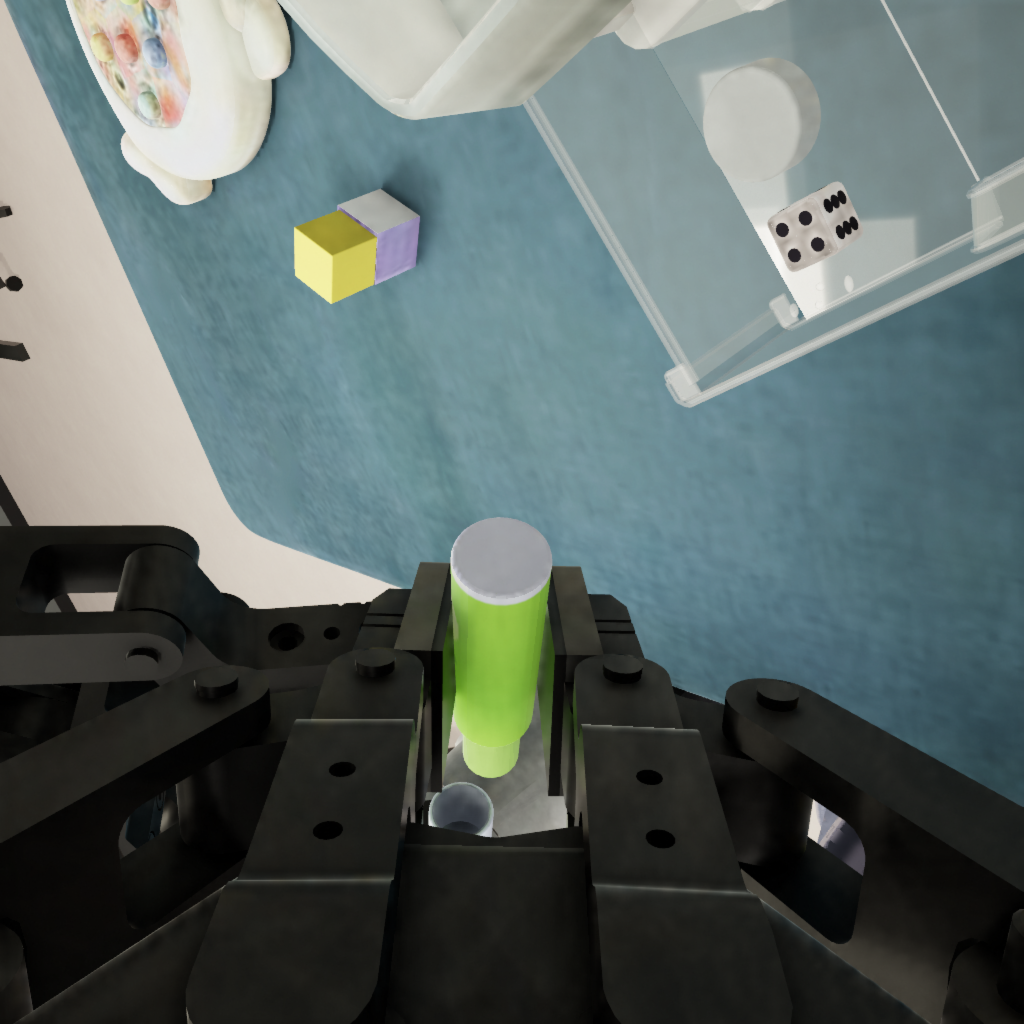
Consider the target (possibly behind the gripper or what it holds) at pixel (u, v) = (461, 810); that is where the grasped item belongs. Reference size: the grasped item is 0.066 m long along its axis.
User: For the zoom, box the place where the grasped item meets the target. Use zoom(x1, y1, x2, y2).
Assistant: zoom(290, 560, 700, 970)
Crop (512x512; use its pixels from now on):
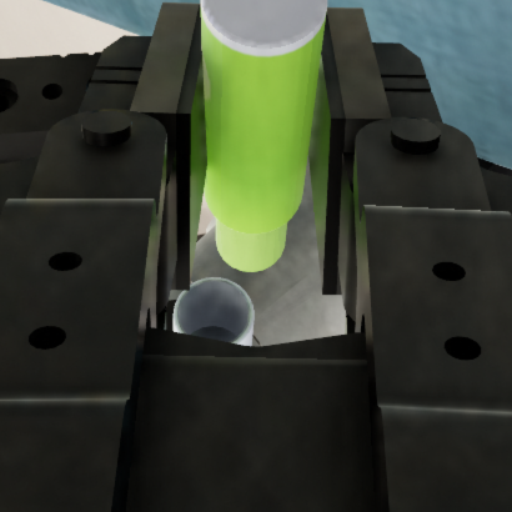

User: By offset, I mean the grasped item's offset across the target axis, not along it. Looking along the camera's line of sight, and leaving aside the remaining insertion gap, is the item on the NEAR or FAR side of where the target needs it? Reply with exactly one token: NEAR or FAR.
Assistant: NEAR

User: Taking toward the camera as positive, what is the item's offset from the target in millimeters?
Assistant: 4 mm

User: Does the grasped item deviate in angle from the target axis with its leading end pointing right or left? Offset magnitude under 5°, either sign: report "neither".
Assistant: neither

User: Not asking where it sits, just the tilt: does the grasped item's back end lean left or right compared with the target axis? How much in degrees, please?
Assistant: left, 1°

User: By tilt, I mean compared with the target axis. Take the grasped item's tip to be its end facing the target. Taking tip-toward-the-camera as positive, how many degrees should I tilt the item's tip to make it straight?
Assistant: 7 degrees

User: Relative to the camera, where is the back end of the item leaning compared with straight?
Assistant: Toward the camera

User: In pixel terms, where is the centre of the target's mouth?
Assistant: [213, 312]

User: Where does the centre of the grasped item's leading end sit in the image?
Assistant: [250, 238]

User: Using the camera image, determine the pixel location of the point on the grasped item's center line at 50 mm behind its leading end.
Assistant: [260, 69]

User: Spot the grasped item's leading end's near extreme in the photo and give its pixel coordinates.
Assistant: [249, 272]

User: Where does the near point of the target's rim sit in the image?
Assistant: [211, 345]

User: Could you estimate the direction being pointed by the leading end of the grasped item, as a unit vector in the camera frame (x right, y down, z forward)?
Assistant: [-0.04, 0.63, 0.78]

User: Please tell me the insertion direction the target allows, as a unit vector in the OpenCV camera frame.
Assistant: [-0.06, 0.72, 0.70]

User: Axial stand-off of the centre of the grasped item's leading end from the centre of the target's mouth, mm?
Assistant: 32 mm

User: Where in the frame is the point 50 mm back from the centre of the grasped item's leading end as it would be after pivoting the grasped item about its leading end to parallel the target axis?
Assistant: [266, 32]

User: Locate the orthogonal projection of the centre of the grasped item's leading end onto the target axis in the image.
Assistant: [217, 217]

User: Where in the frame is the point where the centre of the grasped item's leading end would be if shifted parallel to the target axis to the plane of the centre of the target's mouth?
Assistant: [243, 332]
